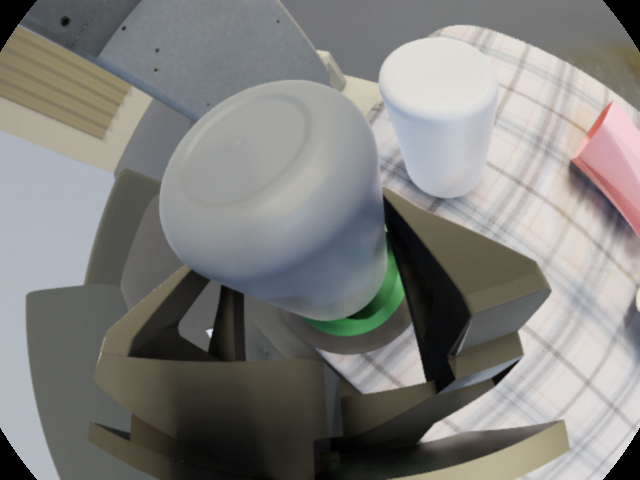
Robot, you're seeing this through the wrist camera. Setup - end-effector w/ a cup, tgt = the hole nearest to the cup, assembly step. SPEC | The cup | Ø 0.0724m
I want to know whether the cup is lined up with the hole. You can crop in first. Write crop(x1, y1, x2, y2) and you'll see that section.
crop(60, 80, 430, 450)
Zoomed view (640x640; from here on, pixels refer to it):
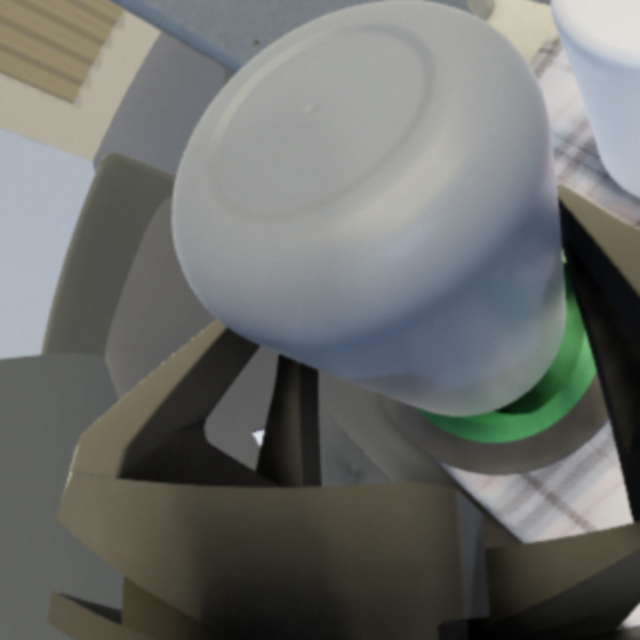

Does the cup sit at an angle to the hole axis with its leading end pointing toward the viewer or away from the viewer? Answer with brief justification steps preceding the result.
Leading end at (461, 312)
50 mm back along its center line: (417, 252)
If it were straight, that would be at (377, 289)
The difference has a component of 24.8 px toward the viewer
At about 3.26 px/mm, that's 24.8 / 3.26 = 7.6 mm
Its back end leans asin(7.6 / 50) = 9° that way, so its leading end points away from the viewer
=> Away

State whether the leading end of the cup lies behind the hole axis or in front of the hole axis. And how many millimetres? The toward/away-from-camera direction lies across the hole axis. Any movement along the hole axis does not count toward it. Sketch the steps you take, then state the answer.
Leading end at (461, 312), hole at (486, 324)
Gap along the axis ≈ 16.9 mm
Pushed straight in, it lands at (480, 317)
Its miss has a component of 7.9 px away from the viewer
Scale that way ≈ 2.41 px/mm
Offset = 7.9 / 2.41 = 3.3 mm
=> 3.3 mm behind

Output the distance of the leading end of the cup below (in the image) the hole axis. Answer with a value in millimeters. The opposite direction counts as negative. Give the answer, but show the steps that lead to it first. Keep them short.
Leading end at (461, 312), hole at (486, 324)
Gap along the axis ≈ 16.9 mm
Pushed straight in, it lands at (480, 317)
Its miss has a component of 5.2 px toward the top of the picture
Scale that way ≈ 2.62 px/mm
Offset = 5.2 / 2.62 = 2.0 mm
=> -2.0

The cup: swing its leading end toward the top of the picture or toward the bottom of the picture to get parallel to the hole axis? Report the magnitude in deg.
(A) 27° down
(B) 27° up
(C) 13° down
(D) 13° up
D
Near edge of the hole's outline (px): (582, 347)
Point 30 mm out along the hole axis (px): (451, 315)
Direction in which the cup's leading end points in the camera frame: [0.25, 0.37, 0.90]
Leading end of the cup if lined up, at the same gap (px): (468, 319)
